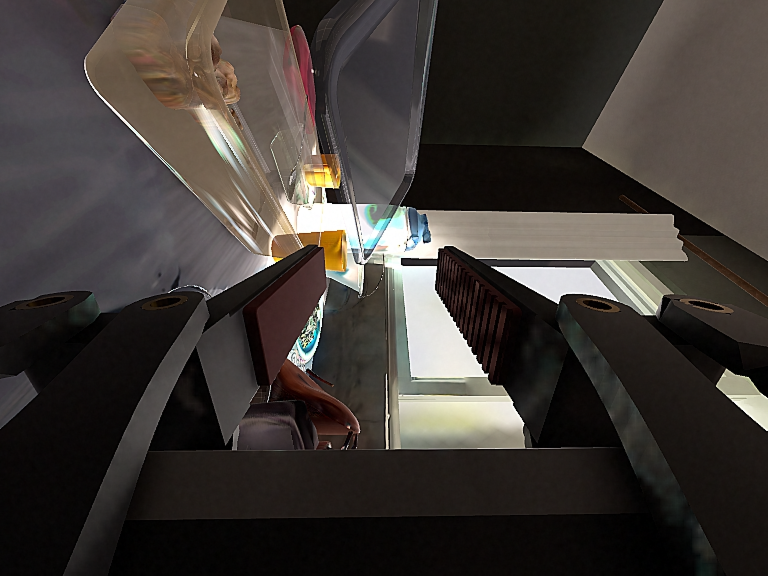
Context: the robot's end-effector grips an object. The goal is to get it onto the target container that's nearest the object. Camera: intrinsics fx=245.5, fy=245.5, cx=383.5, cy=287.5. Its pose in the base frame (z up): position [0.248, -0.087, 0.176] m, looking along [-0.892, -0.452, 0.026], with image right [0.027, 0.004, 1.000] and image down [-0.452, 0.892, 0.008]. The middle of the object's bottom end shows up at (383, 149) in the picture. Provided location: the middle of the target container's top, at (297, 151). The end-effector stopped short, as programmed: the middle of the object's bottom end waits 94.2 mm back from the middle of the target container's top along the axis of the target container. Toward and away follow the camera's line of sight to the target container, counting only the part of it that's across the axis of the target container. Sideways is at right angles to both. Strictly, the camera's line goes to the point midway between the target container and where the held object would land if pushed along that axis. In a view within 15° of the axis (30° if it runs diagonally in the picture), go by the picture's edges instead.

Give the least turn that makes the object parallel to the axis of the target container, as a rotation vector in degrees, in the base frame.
[26, 2, 0]
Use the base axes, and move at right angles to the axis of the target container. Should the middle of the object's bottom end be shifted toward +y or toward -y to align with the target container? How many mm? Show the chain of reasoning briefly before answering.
Move toward the bottom of the picture ≈ 3.3 mm, along [-0.83, 0.56, 0.00]
Move away from the viewer ≈ 18.5 mm, along [-0.56, -0.83, 0.00]
y: 3.3 × 0.56 + 18.5 × -0.83 = -13.5 mm
Final answer: 13.5 mm -y
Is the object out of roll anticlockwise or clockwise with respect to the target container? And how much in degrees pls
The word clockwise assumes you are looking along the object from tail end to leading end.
3 degrees anticlockwise
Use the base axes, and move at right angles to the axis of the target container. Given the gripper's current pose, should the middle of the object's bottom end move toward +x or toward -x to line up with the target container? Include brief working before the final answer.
Move toward the bottom of the picture ≈ 3.3 mm, along [-0.83, 0.56, 0.00]
Move away from the viewer ≈ 18.5 mm, along [-0.56, -0.83, 0.00]
x: 3.3 × -0.83 + 18.5 × -0.56 = -13.1 mm
Final answer: -x
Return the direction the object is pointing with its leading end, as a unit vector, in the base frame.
[0.03, -0.44, -0.90]
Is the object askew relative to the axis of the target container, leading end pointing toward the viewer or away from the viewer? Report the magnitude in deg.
21 degrees away
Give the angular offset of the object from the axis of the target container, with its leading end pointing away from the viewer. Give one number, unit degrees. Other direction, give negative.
21
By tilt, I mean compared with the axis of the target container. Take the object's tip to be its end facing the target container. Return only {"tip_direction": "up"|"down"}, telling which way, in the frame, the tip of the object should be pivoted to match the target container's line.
{"tip_direction": "down"}
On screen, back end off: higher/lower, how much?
Lower, 16°
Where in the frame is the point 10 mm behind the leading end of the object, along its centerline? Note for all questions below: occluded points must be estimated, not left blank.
(392, 152)
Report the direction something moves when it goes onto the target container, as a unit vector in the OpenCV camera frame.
[-1.00, -0.01, -0.03]
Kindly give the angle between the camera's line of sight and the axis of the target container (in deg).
74
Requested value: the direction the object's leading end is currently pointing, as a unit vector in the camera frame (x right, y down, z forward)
[-0.90, -0.41, 0.15]
